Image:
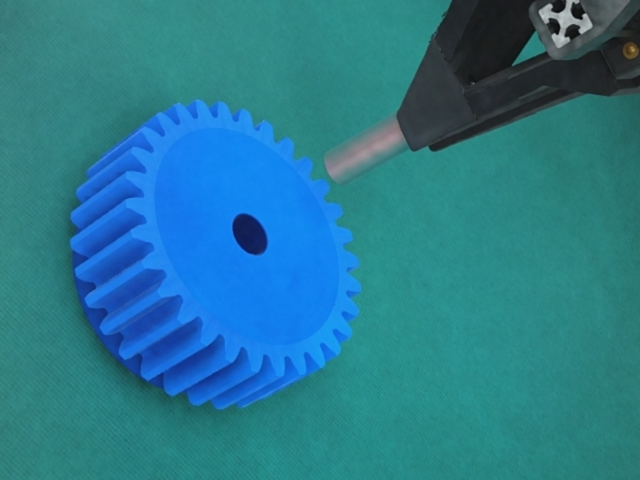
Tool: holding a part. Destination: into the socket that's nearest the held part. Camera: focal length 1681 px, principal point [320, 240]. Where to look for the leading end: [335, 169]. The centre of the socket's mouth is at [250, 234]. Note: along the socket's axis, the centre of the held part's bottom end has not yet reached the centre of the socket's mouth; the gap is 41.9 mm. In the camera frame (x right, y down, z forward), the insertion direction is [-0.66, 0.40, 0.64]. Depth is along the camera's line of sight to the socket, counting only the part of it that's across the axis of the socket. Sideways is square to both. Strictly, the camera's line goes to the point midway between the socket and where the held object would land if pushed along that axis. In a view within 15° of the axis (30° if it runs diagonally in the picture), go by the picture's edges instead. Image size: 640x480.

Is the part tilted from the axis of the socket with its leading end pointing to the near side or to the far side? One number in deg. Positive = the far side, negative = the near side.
-9

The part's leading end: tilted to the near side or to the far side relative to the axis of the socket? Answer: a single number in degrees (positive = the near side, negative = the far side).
+9

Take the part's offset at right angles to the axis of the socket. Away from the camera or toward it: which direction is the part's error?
Away from the camera.

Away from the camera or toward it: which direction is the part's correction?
Toward the camera.

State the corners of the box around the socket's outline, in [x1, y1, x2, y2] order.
[233, 214, 266, 254]

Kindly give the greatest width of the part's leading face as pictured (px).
39 px

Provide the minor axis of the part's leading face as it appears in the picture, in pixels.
19 px

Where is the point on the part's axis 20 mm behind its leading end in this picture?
[385, 140]

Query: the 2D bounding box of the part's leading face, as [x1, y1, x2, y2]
[322, 151, 348, 187]

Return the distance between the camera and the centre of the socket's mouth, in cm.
54.3 cm

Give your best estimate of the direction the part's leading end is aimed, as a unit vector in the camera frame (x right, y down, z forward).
[-0.75, 0.42, 0.51]

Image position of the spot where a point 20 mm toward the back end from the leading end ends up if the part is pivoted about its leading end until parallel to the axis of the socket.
[379, 140]

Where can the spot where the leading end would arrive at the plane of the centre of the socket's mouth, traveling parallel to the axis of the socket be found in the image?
[249, 224]
